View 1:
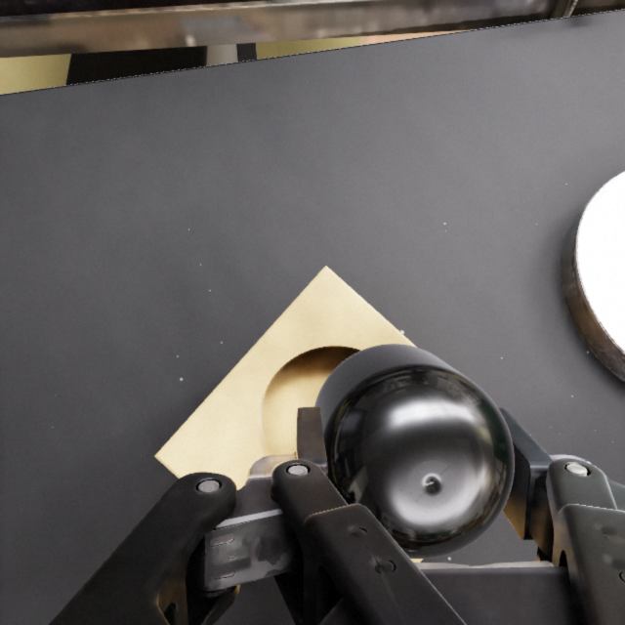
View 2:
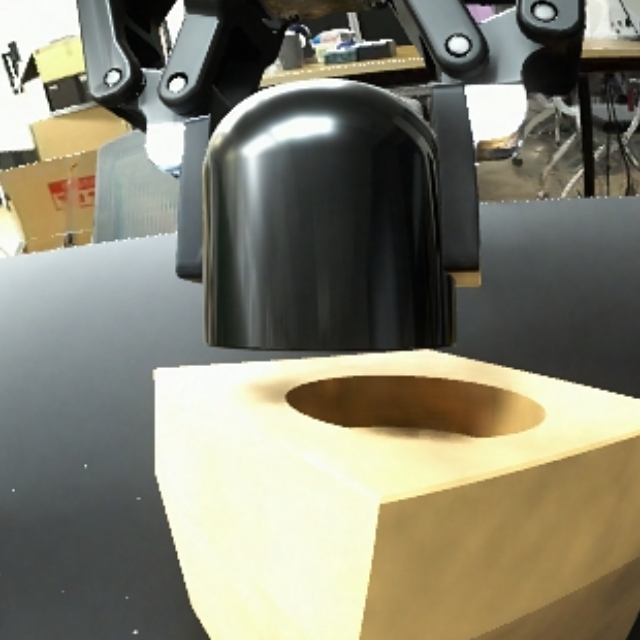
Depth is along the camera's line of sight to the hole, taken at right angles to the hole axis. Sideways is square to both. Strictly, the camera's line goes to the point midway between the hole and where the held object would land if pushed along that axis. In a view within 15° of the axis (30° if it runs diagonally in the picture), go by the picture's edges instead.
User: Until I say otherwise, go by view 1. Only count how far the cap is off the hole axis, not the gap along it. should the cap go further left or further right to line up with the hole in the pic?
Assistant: further left
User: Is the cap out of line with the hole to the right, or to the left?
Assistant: right
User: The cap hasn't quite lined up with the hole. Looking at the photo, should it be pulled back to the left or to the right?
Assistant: It should be pulled back to the left.
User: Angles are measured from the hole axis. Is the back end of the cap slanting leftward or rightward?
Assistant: It slants rightward.
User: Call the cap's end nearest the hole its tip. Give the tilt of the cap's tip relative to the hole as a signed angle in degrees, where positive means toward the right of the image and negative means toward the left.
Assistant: -3°
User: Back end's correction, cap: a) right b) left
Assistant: b
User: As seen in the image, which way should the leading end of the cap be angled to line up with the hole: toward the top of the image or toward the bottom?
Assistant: bottom
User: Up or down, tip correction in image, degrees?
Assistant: Down 4°
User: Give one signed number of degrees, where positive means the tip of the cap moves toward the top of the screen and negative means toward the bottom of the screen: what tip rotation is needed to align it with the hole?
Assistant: -4
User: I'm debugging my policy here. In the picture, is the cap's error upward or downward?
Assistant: Upward
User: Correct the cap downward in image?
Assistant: Yes
